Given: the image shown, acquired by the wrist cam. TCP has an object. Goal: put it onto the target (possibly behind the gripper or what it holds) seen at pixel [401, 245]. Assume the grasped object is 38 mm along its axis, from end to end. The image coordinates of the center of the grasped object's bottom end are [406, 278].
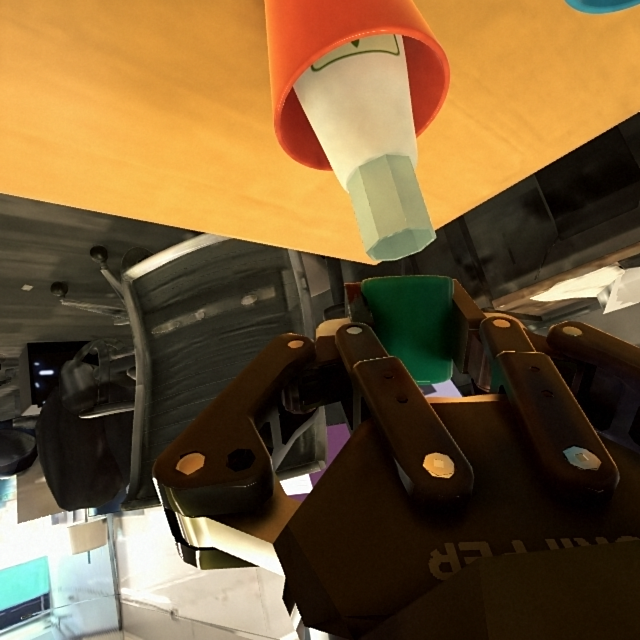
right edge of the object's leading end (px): [453, 277]
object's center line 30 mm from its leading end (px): [406, 356]
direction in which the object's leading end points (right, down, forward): [-0.02, -1.00, -0.03]

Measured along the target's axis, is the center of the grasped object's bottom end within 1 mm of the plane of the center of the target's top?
no
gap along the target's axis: 15.0 mm
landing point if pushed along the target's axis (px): [395, 243]
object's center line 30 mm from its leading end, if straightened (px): [429, 353]

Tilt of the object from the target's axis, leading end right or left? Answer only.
right

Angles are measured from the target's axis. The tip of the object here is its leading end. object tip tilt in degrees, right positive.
16

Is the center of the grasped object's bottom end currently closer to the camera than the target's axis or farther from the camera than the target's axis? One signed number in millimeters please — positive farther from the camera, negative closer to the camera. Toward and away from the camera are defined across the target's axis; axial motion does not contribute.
-3.4

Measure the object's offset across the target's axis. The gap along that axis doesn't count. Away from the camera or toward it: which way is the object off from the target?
toward

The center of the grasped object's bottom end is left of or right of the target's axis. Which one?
left

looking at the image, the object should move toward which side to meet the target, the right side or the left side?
the right side

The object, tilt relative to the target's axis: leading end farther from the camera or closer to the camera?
closer

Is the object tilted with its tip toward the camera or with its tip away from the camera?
It's tilted 14° with its tip toward the camera.
